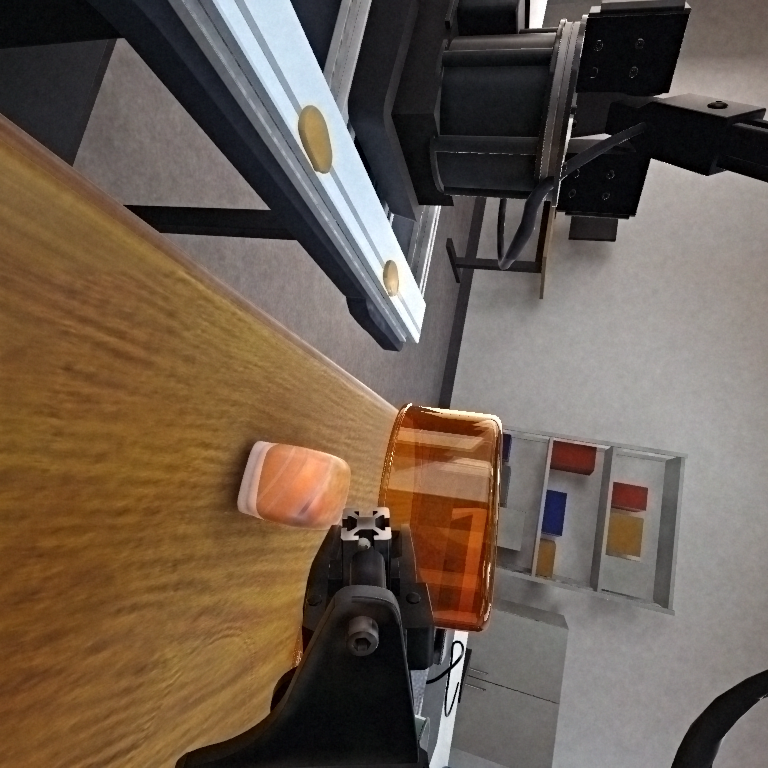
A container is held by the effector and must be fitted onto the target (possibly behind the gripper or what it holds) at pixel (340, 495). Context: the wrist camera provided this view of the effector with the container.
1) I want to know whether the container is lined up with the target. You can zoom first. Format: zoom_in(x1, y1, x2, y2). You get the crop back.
zoom_in(270, 340, 670, 740)
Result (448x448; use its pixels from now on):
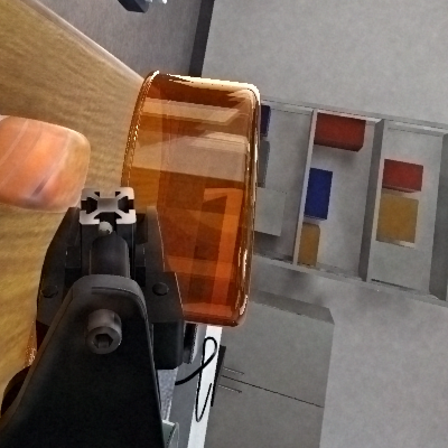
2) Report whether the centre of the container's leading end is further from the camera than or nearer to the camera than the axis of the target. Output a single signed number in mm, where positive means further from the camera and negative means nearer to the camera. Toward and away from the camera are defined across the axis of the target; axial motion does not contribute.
8.8
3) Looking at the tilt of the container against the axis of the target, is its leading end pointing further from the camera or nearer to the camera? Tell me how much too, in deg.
4° nearer
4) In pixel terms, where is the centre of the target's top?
(78, 173)
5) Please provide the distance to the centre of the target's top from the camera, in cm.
20.5 cm
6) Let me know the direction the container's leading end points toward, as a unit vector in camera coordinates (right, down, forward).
[-0.98, -0.07, 0.21]
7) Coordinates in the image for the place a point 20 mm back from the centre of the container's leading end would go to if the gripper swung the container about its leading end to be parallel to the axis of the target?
(197, 199)
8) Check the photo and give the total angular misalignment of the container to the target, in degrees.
7
